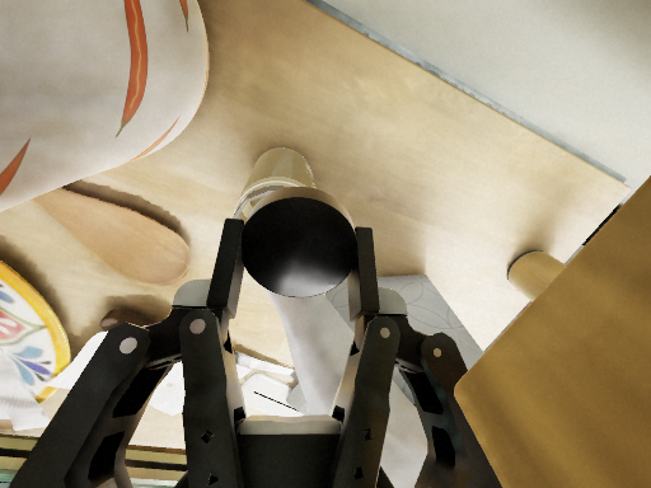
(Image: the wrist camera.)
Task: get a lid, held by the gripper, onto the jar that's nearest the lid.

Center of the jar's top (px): (278, 235)
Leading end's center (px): (300, 238)
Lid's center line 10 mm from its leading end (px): (299, 249)
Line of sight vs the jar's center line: 26°
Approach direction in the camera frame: [-0.11, -0.47, 0.87]
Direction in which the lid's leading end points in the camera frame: [-0.04, -0.49, 0.87]
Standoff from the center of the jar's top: 6.3 mm
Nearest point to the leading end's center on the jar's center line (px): (277, 241)
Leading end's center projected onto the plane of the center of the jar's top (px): (300, 232)
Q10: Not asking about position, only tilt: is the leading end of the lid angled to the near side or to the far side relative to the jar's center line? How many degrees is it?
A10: Near side, 1°
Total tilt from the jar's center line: 4°
